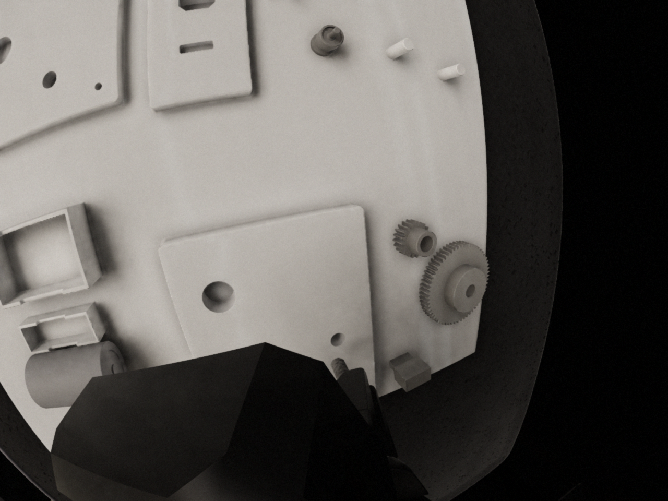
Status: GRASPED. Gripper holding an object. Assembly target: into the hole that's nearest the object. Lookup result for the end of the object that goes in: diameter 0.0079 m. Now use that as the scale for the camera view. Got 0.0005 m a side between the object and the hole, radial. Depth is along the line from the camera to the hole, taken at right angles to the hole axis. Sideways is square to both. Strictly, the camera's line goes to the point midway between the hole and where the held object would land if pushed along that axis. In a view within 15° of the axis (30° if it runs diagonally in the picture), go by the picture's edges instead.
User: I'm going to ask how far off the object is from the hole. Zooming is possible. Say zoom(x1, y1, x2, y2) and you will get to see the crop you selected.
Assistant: zoom(280, 310, 380, 410)
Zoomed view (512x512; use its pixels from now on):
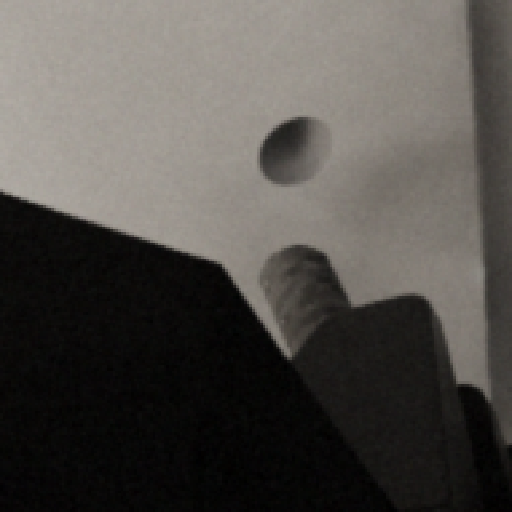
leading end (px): (294, 271)
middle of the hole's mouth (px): (297, 152)
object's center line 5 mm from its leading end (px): (307, 299)
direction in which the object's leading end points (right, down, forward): [-0.27, -0.29, 0.92]
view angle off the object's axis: 42°
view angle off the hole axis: 38°
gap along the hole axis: 12.6 mm
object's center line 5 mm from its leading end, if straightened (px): (311, 297)
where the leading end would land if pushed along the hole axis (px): (254, 211)
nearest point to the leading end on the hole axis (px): (340, 209)
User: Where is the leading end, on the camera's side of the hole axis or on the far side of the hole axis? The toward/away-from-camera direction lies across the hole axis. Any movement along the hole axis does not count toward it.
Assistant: far side
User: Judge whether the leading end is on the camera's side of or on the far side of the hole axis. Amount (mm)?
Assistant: far side, 3.7 mm
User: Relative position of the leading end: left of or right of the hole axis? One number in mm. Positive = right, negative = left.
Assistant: -8.1
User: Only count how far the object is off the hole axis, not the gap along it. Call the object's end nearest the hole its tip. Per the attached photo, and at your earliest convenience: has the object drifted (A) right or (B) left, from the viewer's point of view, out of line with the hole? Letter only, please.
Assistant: B
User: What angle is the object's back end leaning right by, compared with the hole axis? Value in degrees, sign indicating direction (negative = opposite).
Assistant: -6
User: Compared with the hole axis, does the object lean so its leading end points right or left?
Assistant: right
